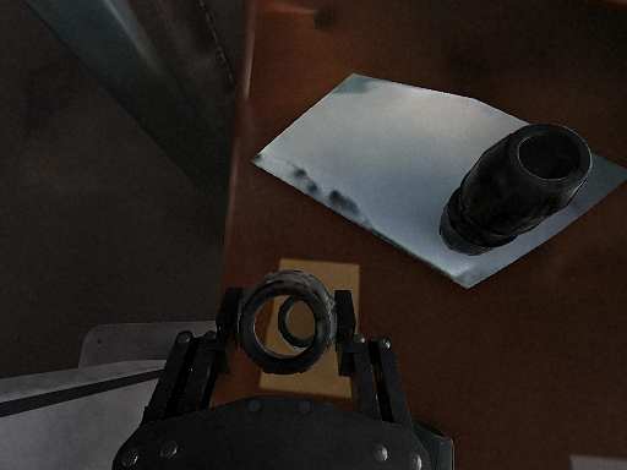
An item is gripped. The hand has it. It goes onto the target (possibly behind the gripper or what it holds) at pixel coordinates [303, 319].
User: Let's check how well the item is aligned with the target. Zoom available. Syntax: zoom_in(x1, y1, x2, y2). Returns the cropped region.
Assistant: zoom_in(230, 210, 390, 370)
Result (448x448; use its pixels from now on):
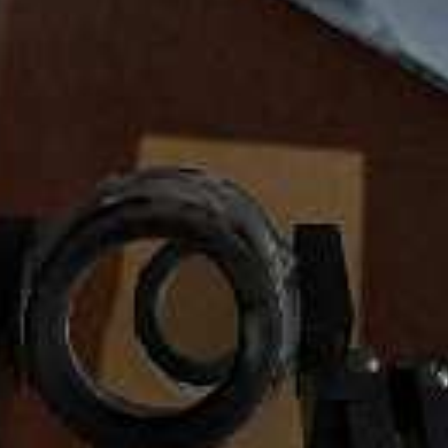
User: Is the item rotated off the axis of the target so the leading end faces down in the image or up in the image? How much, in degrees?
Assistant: 8 degrees up
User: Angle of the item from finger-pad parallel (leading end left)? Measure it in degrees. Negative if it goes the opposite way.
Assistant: 0
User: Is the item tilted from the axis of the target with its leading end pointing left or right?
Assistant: Left
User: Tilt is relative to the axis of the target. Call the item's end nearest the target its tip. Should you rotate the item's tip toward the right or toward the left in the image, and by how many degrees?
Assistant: Toward the right, 9°
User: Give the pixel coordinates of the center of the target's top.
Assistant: (205, 305)
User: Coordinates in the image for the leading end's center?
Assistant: (168, 294)
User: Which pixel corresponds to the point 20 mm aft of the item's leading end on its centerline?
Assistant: (163, 306)
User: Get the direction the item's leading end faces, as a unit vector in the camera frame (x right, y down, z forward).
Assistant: [-0.03, 0.16, 0.99]
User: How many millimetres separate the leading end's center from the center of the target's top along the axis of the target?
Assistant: Hard to tell from nearly end-on: about 23 to 45 mm. A side view would help.
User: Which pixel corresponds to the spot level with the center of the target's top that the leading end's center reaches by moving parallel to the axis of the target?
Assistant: (205, 302)
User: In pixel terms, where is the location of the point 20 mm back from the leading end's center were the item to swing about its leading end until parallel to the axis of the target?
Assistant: (143, 288)
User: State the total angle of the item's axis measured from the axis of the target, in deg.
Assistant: 12
